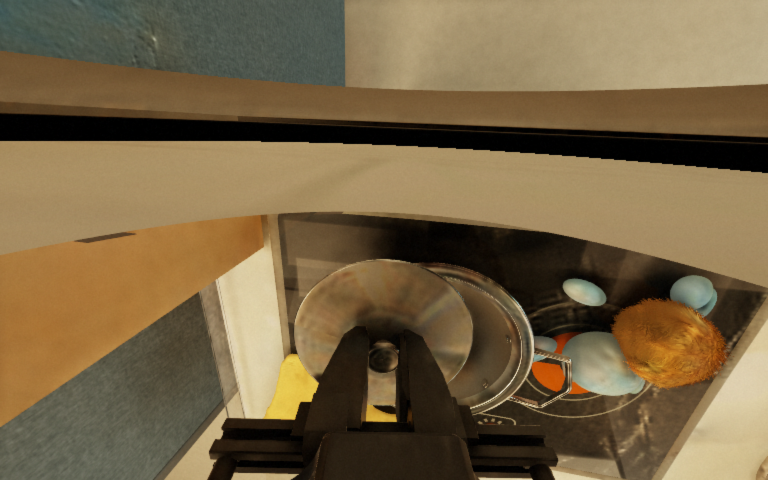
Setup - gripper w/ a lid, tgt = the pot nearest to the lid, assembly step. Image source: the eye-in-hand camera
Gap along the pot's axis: 18 mm
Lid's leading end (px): (383, 339)
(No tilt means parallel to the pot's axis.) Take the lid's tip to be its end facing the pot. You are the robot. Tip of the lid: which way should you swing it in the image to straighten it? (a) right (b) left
a
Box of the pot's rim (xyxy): [351, 276, 518, 408]
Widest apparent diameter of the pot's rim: 168 px
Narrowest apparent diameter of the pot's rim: 130 px
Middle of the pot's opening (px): (430, 349)
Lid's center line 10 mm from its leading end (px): (383, 355)
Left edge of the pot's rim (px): (350, 336)
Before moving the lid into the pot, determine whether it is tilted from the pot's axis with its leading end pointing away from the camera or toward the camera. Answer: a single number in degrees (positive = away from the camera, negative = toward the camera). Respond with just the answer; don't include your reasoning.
1
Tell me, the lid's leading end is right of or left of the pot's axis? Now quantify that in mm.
Left, 24 mm
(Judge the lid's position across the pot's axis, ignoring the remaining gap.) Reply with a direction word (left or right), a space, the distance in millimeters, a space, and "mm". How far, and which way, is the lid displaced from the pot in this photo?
left 24 mm
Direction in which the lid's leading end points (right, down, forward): [0.00, -0.36, 0.93]
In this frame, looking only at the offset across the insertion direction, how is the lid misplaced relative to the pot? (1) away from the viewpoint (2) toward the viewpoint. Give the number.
2
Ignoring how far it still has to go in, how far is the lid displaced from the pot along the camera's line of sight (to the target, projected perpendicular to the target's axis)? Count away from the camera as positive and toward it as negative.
-18 mm
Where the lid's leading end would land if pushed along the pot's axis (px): (389, 316)
